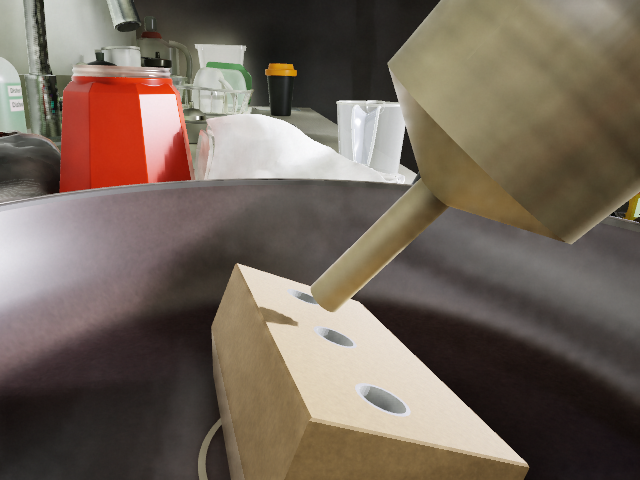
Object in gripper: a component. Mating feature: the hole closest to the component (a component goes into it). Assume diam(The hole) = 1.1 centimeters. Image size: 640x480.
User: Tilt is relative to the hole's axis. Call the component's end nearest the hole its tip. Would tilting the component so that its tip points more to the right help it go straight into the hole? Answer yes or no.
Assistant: yes

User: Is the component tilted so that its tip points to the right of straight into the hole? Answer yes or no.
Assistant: no

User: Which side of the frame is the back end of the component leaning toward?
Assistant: Right

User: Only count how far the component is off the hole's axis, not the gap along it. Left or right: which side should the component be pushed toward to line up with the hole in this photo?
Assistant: right

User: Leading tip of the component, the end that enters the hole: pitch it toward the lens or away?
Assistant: Toward the lens

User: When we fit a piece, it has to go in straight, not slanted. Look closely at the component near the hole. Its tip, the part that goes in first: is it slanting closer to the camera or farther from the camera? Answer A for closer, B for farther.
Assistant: B

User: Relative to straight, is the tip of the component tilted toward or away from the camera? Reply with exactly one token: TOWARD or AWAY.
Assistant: AWAY
